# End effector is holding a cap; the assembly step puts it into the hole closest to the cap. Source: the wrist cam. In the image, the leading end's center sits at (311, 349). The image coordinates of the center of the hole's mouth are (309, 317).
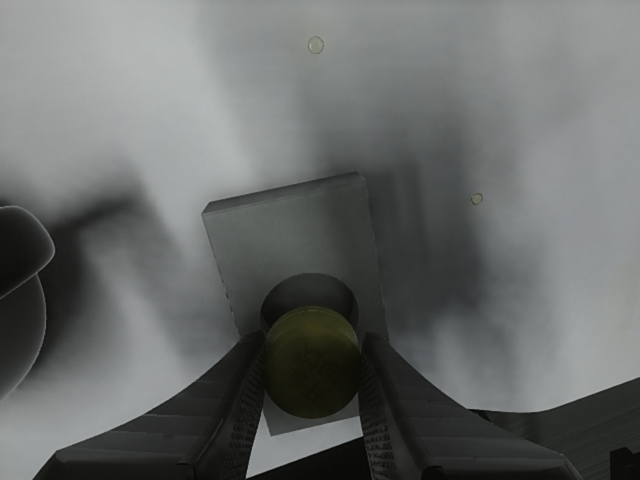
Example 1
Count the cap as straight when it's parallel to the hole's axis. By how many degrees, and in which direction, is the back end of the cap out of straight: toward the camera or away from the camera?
10°, toward the camera

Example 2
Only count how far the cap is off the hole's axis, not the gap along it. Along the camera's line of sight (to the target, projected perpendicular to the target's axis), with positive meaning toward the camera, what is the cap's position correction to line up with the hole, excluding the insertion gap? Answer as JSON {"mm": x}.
{"mm": 8.0}

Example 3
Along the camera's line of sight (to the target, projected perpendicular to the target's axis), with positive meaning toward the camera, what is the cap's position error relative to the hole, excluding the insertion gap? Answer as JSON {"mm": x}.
{"mm": -8.0}

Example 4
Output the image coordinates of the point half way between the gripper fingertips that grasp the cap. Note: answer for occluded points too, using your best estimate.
(312, 357)

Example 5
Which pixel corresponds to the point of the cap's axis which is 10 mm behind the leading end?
(312, 364)

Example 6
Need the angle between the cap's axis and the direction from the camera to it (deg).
26

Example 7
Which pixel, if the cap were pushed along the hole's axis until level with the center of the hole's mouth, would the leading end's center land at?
(310, 337)
